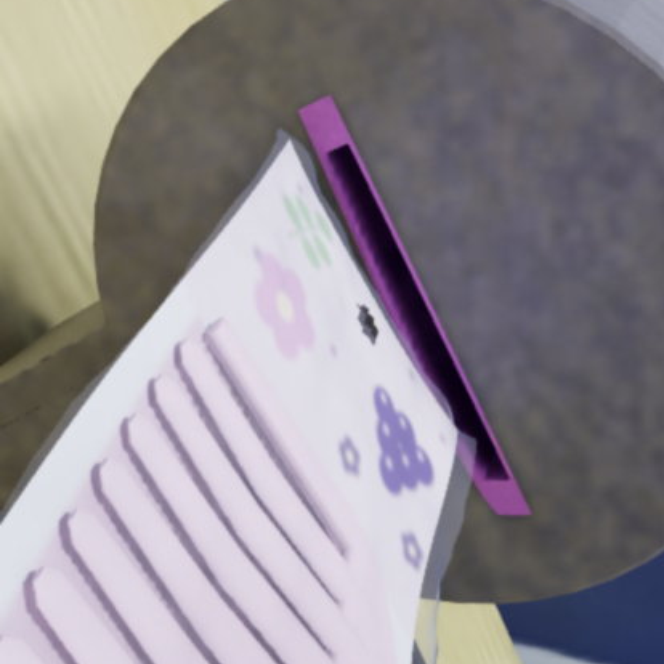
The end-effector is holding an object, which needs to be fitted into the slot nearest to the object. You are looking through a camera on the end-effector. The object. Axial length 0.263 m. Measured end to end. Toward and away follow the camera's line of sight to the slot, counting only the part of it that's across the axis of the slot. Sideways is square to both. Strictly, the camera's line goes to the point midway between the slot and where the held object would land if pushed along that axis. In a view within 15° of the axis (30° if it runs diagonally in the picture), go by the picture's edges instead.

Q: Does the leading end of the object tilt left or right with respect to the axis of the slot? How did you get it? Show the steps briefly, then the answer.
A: Leading end at (382, 292)
50 mm back along its center line: (325, 479)
If it were straight, that would be at (253, 463)
The difference has a component of 67.9 px right
At about 8.17 px/mm, that's 67.9 / 8.17 = 8.3 mm
Its tail end leans asin(8.3 / 50) = 10° that way, so its leading end points left
So: Left

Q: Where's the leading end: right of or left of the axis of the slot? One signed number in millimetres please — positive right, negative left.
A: -7.9

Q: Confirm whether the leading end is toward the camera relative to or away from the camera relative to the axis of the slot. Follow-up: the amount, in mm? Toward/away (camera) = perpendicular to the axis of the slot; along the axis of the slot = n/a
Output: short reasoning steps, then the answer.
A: Leading end at (382, 292), slot at (416, 326)
Gap along the axis ≈ 3.2 mm
Pushed straight in, it lands at (388, 284)
Its miss has a component of 18.9 px toward the camera
Scale that way ≈ 5.03 px/mm
Offset = 18.9 / 5.03 = 3.8 mm
So: Toward, 3.8 mm
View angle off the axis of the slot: 32°
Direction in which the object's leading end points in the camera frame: [0.03, -0.45, 0.89]
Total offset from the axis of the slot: 8.8 mm
